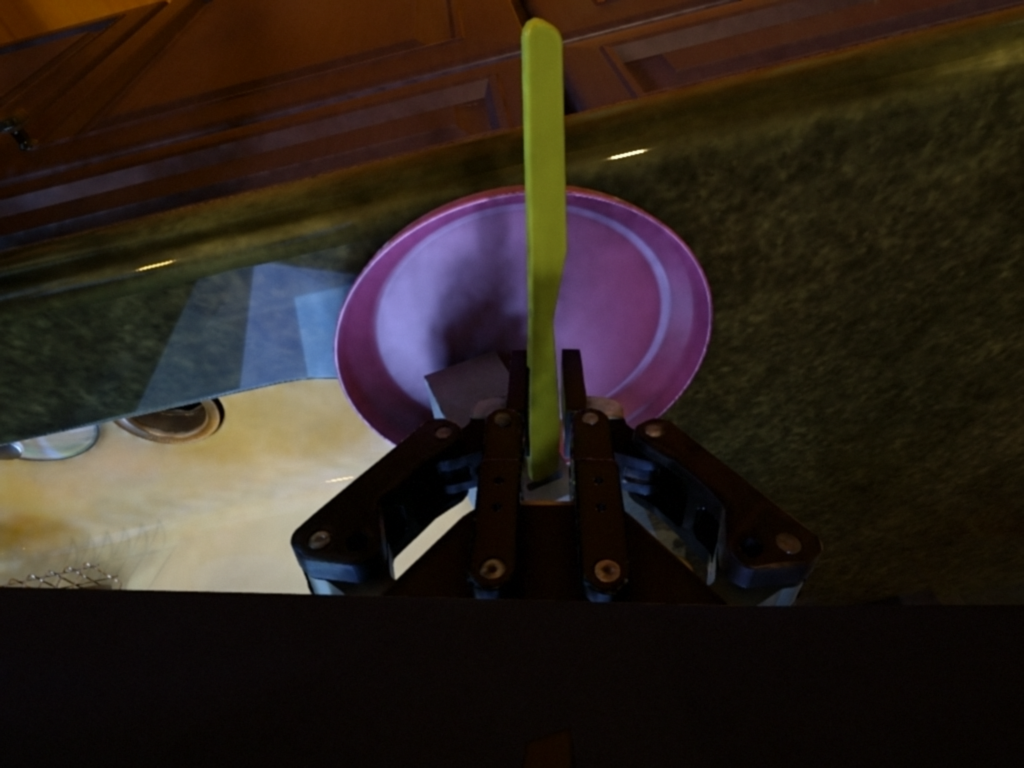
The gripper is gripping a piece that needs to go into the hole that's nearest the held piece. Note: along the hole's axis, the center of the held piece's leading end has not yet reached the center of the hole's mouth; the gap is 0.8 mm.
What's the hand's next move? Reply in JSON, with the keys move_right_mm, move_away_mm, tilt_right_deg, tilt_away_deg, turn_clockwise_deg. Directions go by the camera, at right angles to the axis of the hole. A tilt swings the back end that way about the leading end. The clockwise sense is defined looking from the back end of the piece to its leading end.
{"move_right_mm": 0.2, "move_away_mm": -1.7, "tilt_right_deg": -1, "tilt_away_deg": -7, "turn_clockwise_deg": 8}

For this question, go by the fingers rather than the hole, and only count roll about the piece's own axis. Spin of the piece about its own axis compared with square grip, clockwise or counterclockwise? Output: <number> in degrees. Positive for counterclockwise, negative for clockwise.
34
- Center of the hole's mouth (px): (544, 481)
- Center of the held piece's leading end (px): (544, 476)
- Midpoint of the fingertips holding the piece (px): (545, 371)
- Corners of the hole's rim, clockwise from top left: (525, 485), (559, 470), (563, 477), (529, 491)
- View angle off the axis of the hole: 34°
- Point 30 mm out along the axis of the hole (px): (542, 438)
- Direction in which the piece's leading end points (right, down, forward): [0.05, 0.76, 0.64]
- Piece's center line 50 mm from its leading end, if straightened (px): (540, 399)
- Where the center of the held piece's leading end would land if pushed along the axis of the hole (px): (544, 477)
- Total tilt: 7°
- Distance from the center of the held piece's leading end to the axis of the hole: 1.7 mm
